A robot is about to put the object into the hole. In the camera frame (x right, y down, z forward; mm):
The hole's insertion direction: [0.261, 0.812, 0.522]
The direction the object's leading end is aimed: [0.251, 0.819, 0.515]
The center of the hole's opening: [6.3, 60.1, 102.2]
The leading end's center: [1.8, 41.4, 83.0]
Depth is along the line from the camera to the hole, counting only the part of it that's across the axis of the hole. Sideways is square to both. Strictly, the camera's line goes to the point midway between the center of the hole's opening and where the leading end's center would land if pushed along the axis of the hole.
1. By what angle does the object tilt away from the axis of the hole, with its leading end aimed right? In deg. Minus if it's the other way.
-1
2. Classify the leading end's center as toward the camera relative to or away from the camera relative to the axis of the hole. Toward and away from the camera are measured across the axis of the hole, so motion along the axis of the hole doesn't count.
toward
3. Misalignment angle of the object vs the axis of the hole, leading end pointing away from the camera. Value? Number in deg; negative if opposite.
0
